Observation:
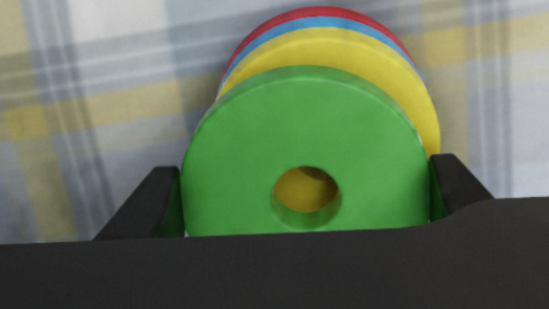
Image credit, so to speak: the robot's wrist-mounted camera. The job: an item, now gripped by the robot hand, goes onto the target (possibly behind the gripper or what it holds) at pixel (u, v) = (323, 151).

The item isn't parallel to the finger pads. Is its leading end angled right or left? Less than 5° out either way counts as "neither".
neither

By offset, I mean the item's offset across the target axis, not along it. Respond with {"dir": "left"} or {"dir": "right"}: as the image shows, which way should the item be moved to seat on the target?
{"dir": "right"}

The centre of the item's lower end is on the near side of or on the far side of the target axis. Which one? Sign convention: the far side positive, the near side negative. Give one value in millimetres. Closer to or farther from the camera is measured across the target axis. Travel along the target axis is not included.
2.9

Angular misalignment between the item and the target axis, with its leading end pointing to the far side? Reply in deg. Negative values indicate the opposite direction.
3

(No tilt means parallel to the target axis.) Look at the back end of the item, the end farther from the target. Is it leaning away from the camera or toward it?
Toward it

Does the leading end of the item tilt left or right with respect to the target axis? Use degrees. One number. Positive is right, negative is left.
0

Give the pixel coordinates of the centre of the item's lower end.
(306, 181)

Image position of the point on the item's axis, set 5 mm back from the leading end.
(305, 192)

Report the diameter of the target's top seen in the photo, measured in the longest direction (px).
236 px

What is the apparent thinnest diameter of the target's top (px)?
214 px

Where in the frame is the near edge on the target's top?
(321, 36)

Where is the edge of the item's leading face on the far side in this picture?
(309, 287)

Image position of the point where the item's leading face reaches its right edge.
(427, 178)

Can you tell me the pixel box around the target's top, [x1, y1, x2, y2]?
[206, 38, 441, 252]

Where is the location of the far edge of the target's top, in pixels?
(326, 253)

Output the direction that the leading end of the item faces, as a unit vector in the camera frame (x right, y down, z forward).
[0.00, -0.34, 0.94]

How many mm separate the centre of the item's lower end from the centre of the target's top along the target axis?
6.6 mm

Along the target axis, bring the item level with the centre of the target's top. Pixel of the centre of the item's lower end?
(305, 165)
